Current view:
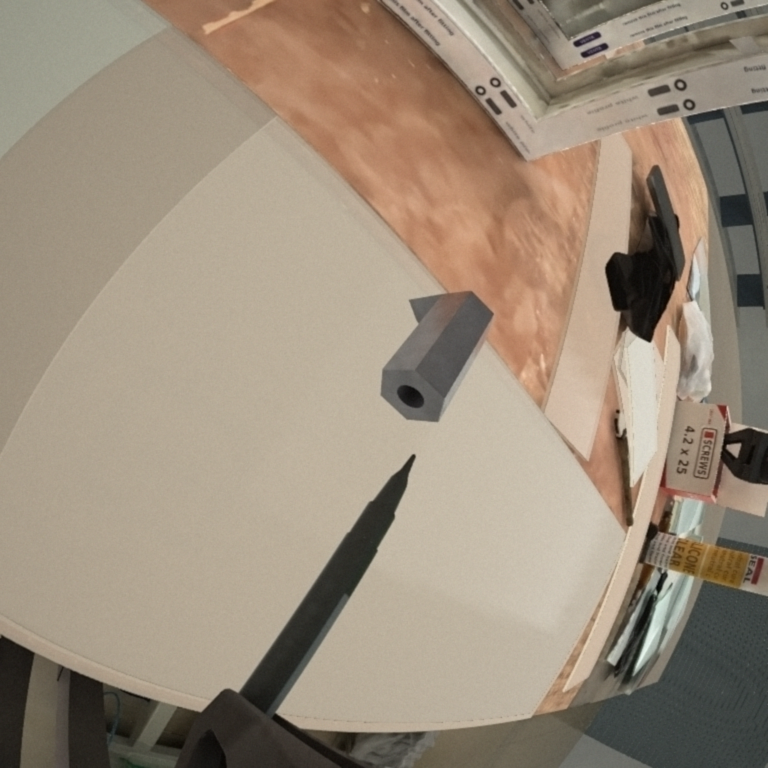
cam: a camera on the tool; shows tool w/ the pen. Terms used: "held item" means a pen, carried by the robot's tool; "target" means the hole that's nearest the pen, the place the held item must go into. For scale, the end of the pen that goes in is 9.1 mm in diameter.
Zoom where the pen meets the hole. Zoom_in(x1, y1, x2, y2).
zoom_in(300, 350, 500, 550)
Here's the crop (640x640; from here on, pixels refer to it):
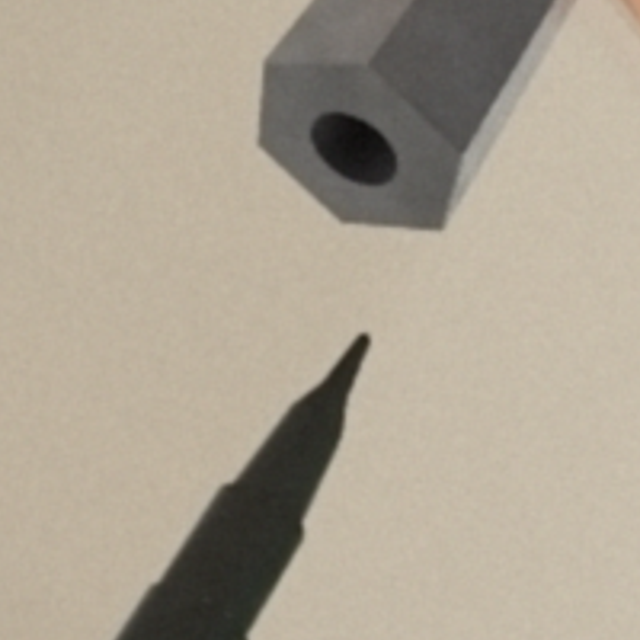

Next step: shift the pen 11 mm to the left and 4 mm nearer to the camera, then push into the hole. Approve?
Not yet. Swing the pen's tail end 2° further from the camera, pivoting on its leading end. Then make that move, and guide it straight in.

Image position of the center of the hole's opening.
(353, 149)

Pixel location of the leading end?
(368, 331)

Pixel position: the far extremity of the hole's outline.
(339, 175)

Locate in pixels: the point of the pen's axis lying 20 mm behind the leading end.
(275, 489)

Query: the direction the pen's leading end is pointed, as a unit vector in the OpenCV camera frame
[0.47, -0.62, 0.63]

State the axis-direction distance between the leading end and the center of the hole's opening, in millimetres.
15

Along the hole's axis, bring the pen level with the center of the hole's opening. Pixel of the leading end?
(432, 226)

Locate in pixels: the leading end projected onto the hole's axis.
(283, 251)
